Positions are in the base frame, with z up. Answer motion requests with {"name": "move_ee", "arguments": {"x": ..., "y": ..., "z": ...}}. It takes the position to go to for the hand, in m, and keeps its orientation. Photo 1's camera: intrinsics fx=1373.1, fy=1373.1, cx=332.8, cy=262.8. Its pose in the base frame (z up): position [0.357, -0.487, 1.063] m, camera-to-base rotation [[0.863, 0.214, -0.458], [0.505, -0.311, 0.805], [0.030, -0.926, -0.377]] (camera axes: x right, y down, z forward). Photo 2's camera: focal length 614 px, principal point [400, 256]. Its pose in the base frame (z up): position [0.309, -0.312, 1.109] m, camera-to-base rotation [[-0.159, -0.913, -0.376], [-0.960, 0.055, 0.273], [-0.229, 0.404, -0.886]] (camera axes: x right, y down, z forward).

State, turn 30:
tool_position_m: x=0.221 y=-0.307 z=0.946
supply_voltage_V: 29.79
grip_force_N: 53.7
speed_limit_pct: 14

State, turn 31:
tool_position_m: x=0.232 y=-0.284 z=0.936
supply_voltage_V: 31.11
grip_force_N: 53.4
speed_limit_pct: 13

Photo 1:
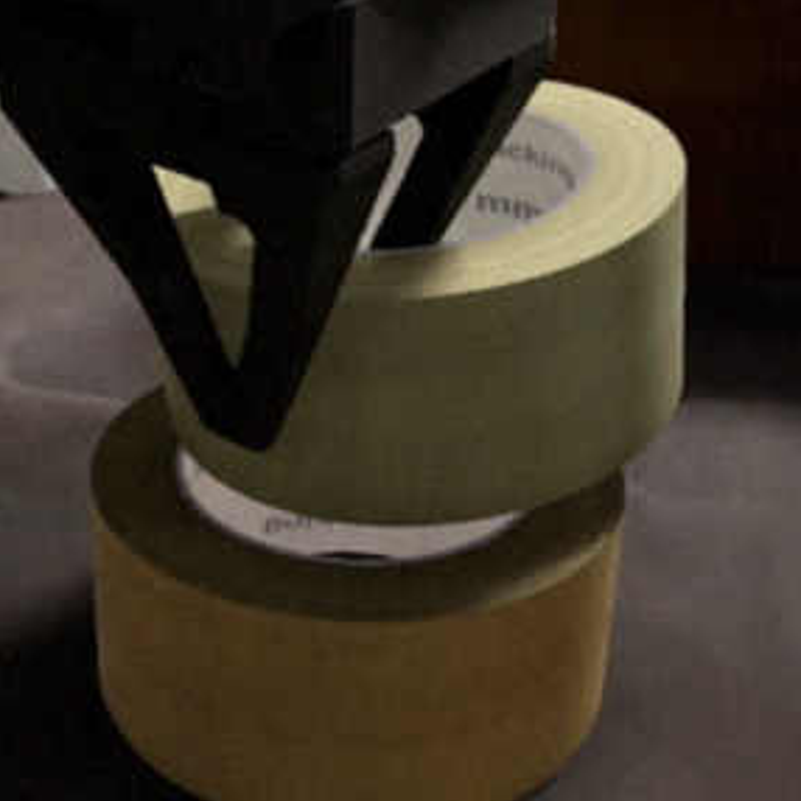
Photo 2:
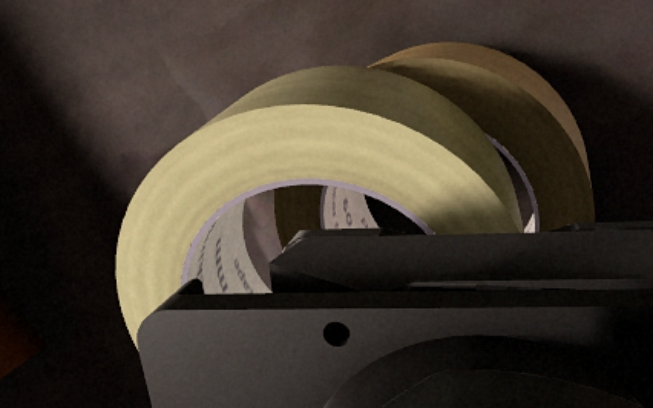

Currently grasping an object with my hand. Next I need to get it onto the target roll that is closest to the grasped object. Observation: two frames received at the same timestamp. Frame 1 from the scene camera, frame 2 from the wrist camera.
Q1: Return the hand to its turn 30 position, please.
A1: {"name": "move_ee", "arguments": {"x": 0.221, "y": -0.307, "z": 0.946}}

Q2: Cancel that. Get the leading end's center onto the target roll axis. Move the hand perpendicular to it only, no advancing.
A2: {"name": "move_ee", "arguments": {"x": 0.229, "y": -0.307, "z": 0.936}}

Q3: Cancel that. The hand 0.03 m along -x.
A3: {"name": "move_ee", "arguments": {"x": 0.202, "y": -0.284, "z": 0.936}}
